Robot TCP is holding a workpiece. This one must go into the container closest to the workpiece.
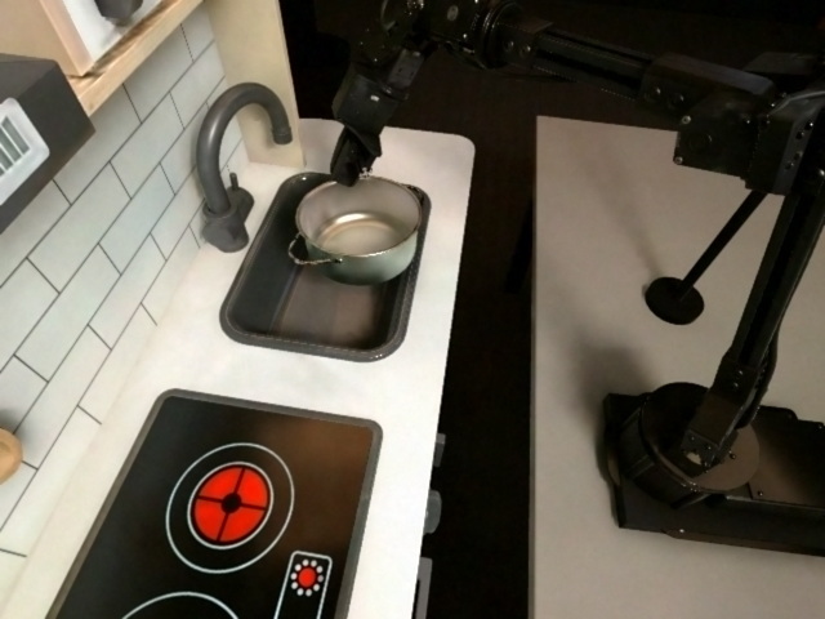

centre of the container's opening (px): (335, 250)
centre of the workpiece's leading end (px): (363, 252)
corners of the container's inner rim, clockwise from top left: (292, 172), (426, 189), (391, 355), (218, 328)
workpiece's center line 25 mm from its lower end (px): (361, 233)
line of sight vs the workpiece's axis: 47 degrees
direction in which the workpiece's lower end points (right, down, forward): [-0.02, 0.64, 0.77]
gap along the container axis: 3.5 mm
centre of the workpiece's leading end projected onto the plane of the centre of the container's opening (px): (363, 254)

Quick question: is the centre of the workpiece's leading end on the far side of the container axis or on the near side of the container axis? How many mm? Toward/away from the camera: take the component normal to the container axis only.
near side, 8.4 mm

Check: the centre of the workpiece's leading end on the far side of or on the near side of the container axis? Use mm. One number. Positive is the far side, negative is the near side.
-8.4

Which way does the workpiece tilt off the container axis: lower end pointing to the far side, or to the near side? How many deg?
near side, 4 degrees

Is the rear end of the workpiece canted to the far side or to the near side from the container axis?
far side
